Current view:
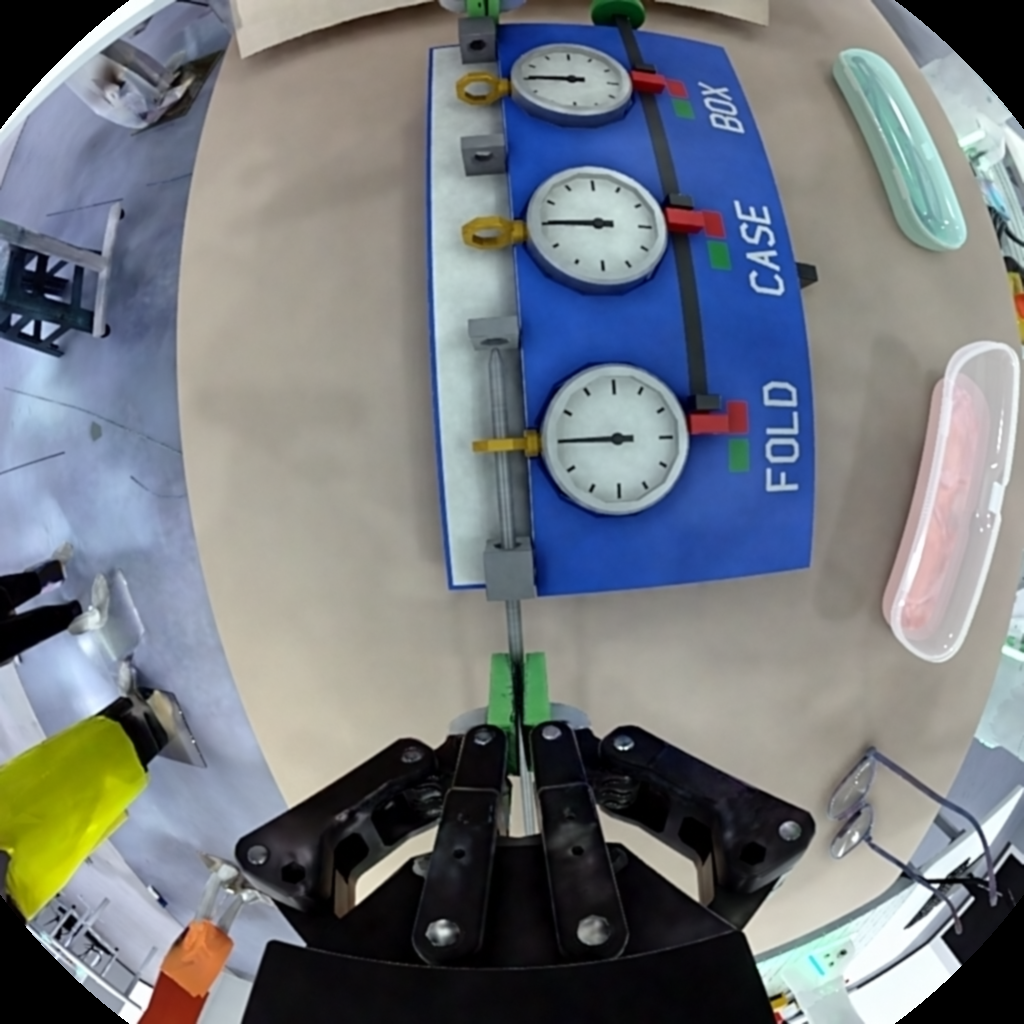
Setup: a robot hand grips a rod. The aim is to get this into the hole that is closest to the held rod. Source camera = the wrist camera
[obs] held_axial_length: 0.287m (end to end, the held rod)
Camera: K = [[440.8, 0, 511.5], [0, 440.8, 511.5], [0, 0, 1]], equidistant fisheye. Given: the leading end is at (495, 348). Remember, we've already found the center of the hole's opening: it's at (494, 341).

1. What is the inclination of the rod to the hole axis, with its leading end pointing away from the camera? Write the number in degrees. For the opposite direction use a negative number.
1

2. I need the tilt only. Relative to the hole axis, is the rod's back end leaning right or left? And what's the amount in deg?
right, 1°

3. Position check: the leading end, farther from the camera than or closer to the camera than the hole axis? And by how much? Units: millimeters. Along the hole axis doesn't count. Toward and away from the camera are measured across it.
closer, 2.6 mm

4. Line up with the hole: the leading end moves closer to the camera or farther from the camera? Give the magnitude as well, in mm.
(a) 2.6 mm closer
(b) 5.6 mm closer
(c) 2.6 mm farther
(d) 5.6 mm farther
c
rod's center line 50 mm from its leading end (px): (506, 508)
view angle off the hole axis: 78°
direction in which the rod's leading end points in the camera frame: [-0.07, -0.99, -0.16]
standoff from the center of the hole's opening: 2.8 mm
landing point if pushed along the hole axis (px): (494, 339)
